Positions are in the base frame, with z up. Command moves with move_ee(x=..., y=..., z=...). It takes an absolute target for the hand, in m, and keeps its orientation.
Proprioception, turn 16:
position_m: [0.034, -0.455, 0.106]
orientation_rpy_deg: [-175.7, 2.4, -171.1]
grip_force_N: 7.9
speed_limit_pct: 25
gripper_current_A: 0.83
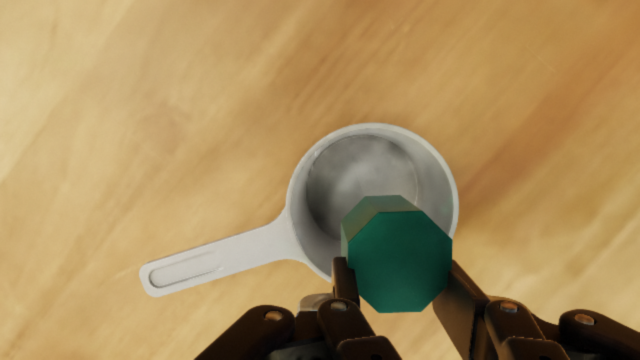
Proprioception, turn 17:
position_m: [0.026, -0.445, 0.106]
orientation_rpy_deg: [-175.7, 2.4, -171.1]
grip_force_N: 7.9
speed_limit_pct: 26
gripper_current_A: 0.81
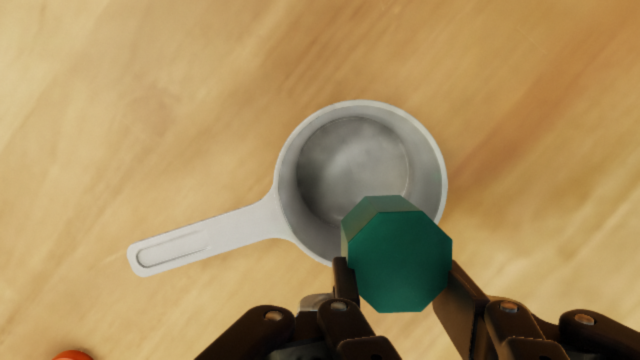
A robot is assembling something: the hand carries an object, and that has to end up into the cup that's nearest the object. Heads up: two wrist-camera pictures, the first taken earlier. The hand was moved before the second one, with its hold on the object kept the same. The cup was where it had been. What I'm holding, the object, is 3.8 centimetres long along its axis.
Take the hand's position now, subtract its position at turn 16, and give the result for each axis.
[-0.008, 0.010, 0.000]
